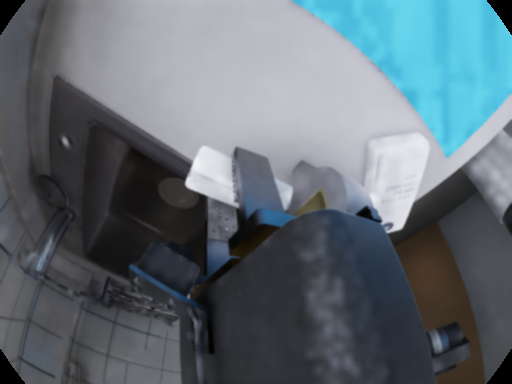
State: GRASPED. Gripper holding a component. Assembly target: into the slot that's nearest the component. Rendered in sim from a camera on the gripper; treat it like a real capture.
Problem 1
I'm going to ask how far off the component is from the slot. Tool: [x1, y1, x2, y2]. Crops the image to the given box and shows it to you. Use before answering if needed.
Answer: [140, 90, 350, 300]
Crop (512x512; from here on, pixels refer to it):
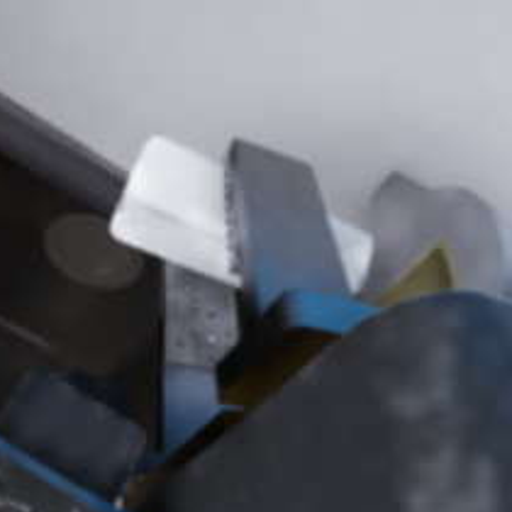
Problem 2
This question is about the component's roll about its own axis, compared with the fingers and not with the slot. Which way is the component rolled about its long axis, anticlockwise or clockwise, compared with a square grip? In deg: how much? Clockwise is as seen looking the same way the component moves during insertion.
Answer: 26 degrees clockwise
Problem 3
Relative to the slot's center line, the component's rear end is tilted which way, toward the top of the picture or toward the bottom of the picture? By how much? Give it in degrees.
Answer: 1 degree up
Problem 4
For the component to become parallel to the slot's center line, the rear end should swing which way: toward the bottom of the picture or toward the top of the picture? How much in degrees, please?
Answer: 1 degree down
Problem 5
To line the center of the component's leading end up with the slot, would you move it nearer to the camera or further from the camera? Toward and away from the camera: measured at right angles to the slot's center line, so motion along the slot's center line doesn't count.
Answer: Nearer
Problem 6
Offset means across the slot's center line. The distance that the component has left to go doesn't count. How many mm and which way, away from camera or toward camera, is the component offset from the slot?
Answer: 2.3 mm away from the camera.
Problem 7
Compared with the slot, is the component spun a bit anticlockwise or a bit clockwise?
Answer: clockwise
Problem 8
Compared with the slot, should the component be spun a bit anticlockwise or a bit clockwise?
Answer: anticlockwise
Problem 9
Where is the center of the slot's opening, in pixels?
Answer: (403, 305)
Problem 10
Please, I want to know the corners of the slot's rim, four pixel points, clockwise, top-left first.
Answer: (362, 315), (441, 241), (454, 292), (366, 364)
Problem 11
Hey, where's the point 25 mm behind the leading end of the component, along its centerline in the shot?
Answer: (266, 247)
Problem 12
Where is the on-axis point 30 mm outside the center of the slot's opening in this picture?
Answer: (327, 275)
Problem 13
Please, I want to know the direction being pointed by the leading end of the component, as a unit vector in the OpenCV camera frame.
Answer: [0.87, 0.38, 0.32]
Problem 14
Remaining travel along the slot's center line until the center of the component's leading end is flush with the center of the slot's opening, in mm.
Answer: 25.7 mm
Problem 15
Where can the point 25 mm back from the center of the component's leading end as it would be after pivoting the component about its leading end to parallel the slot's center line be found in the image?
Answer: (265, 249)
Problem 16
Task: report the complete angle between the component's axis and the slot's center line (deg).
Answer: 1
